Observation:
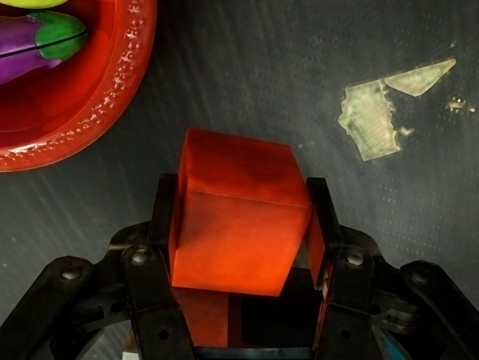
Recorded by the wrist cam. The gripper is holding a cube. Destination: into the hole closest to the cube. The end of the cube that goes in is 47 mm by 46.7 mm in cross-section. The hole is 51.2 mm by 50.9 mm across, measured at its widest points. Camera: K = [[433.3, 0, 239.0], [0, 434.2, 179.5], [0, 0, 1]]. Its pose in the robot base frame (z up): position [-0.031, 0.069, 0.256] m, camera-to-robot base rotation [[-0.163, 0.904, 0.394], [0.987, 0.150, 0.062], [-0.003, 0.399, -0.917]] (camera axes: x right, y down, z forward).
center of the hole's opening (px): (298, 307)
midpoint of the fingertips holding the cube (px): (241, 190)
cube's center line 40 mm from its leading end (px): (243, 179)
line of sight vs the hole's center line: 53°
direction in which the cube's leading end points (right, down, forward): [-0.25, 0.83, 0.51]
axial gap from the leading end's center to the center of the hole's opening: 14.1 mm
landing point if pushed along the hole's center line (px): (216, 279)
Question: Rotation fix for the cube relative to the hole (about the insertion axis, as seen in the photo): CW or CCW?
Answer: CW
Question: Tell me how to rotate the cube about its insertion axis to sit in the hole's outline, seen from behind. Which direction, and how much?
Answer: Clockwise, 7 degrees
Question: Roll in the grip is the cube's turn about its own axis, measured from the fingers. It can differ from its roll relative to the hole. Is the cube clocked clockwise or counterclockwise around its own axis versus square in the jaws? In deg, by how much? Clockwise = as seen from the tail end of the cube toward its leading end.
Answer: counterclockwise, 4°
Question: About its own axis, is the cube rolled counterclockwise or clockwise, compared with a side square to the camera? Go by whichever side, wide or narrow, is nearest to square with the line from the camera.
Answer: counterclockwise
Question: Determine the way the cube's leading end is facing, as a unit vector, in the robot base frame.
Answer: [0.99, -0.09, -0.13]
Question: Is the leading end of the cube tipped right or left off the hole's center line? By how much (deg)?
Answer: left, 6°
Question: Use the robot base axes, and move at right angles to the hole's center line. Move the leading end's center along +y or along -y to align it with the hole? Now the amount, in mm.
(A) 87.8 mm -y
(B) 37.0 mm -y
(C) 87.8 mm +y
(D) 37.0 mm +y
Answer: D
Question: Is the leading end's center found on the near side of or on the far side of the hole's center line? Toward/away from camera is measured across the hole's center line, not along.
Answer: far side
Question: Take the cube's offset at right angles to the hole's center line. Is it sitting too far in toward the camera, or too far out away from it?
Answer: Too far out away from it
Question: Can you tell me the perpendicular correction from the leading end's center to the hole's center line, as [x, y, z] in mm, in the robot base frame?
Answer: [0.0, 37.0, 12.4]
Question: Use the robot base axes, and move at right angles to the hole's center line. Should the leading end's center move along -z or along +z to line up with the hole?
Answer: +z
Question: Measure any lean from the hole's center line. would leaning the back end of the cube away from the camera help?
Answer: yes
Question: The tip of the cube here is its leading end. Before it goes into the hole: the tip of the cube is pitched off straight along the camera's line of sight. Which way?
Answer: Away from the lens
